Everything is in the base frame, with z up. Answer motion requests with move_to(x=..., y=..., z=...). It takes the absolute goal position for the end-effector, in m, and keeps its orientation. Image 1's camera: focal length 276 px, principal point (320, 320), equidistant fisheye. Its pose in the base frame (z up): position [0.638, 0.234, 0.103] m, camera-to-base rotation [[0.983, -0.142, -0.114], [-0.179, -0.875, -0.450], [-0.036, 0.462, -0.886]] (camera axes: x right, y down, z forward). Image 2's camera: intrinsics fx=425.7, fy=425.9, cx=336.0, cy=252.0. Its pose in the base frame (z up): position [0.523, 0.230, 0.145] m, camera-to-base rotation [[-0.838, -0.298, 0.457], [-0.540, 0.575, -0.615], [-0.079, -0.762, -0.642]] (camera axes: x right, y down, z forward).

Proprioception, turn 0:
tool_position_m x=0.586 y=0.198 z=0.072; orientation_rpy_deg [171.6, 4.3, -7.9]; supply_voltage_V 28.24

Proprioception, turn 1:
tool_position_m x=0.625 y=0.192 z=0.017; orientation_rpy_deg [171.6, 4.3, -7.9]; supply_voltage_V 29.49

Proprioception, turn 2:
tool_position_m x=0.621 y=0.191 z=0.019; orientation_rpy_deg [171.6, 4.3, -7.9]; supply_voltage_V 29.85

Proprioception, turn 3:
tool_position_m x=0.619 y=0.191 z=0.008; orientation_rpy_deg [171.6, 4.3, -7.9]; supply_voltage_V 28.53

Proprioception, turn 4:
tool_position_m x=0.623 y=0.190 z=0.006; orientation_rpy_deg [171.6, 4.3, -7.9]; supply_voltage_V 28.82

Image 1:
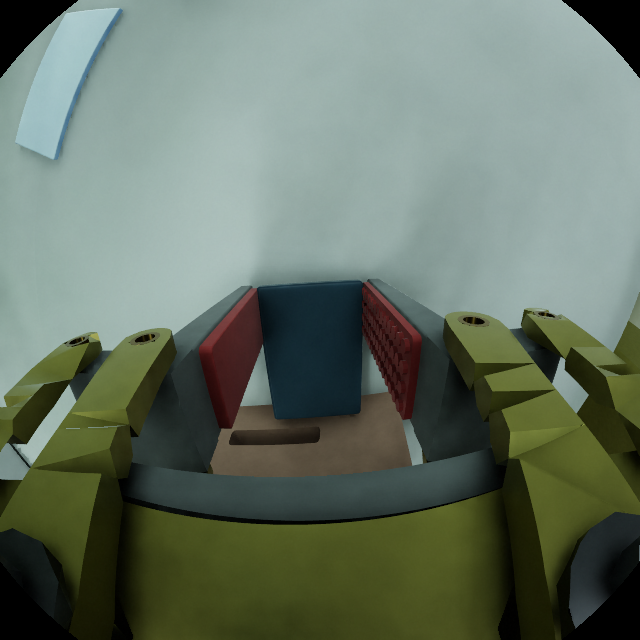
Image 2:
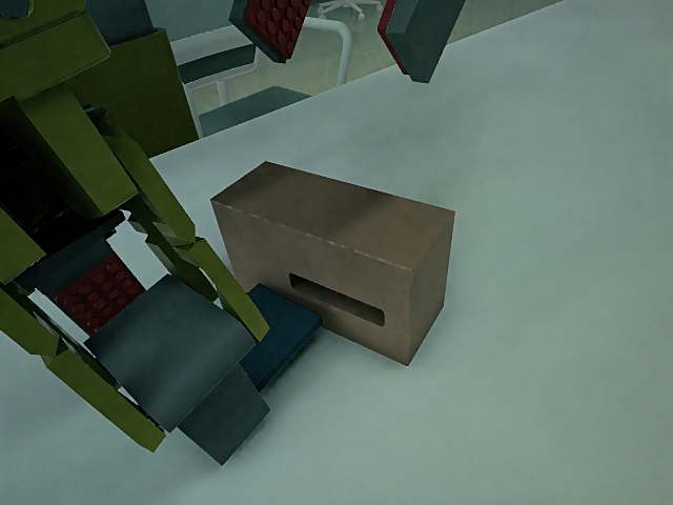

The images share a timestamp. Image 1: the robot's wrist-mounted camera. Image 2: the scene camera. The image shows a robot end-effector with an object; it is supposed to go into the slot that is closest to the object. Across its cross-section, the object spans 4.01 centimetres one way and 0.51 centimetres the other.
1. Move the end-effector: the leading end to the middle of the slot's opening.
move_to(x=0.602, y=0.187, z=0.015)
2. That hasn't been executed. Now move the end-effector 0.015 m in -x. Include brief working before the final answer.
Now at x=0.623 y=0.190 z=0.006
Move by x=-0.015 y=0.000 z=0.000
x: 0.623 - 0.015 = 0.608
y: 0.190 + 0.000 = 0.190
z: 0.006 + 0.000 = 0.006
Answer: move_to(x=0.608, y=0.190, z=0.006)
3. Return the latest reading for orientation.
[171.6, 4.3, -7.9]
